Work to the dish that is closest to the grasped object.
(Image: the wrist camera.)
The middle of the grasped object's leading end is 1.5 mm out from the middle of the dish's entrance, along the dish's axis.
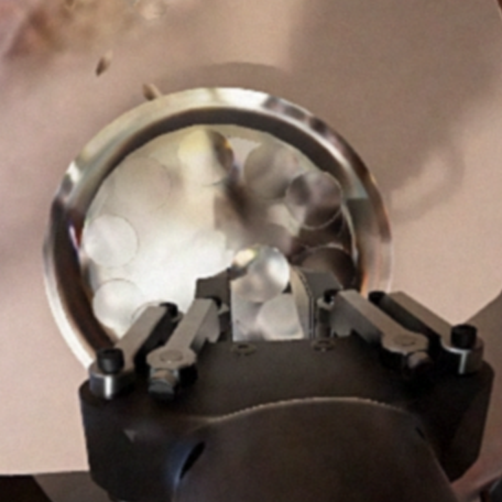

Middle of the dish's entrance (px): [218, 269]
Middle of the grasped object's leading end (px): [259, 273]
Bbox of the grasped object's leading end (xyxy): [229, 244, 289, 301]
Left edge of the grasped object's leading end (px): [229, 278]
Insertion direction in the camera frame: [0.00, -0.01, 1.00]
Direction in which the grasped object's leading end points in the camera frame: [0.00, -0.06, 1.00]
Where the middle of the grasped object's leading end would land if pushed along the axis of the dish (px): [259, 272]

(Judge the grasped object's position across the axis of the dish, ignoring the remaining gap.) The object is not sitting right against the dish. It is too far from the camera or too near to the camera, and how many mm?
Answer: Too far from the camera, by 4.1 mm.

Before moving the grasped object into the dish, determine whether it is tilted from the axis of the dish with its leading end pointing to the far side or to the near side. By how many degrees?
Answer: Unclear from this view: probably between 18 deg to the near side and 11 deg to the far side. A closer look or another angle would help.

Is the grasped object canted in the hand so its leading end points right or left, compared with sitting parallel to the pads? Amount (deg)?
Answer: Hard to tell from this view: somewhere between 12 deg left and 75 deg right. A closer look or another angle would help.

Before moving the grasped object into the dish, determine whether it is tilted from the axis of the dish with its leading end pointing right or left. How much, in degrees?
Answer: Can't tell exactly from this view: probably between 18 deg left and 11 deg right. A closer look or another angle would help.
